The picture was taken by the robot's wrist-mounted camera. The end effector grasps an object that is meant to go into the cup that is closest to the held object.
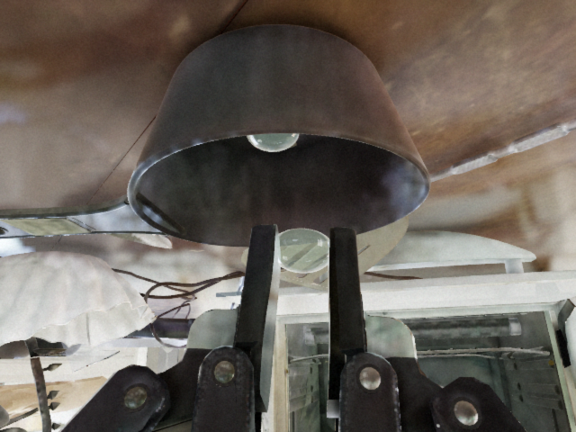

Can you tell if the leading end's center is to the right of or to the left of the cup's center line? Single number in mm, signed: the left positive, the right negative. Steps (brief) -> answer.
Leading end at (302, 240), cup at (280, 207)
Gap along the axis ≈ 10.1 mm
Pushed straight in, it lands at (301, 210)
Its miss has a component of 21.1 px to the right
Scale that way ≈ 3.23 px/mm
Offset = 21.1 / 3.23 = 6.5 mm
Final answer: -6.5

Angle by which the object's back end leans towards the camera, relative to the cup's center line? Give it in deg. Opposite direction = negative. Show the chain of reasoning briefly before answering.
If it were straight, the object would be seen about 73° from end-on
It's seen about 60° from end-on
Its back end leans 73 - 60 = 13° nearer to the camera, so its leading end points further from the camera
Final answer: 13

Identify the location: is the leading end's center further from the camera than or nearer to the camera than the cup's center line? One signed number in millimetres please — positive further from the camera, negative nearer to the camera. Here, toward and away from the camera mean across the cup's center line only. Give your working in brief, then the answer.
Leading end at (302, 240), cup at (280, 207)
Gap along the axis ≈ 10.1 mm
Pushed straight in, it lands at (301, 210)
Its miss has a component of 3.7 px further from the camera
Scale that way ≈ 1.2 px/mm
Offset = 3.7 / 1.2 = 3.1 mm
Final answer: 3.1

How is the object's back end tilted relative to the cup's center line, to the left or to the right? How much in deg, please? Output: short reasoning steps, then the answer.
Leading end at (302, 240)
10 mm back along its center line: (301, 270)
If it were straight, that would be at (303, 273)
The difference has a component of 2.8 px to the left
At about 3.4 px/mm, that's 2.8 / 3.4 = 0.8 mm
Its back end leans asin(0.8 / 10) = 5° that way, so its leading end points to the right
Final answer: Left, 5°
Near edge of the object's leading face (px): (303, 224)
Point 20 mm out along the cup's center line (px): (281, 271)
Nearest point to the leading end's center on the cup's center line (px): (280, 238)
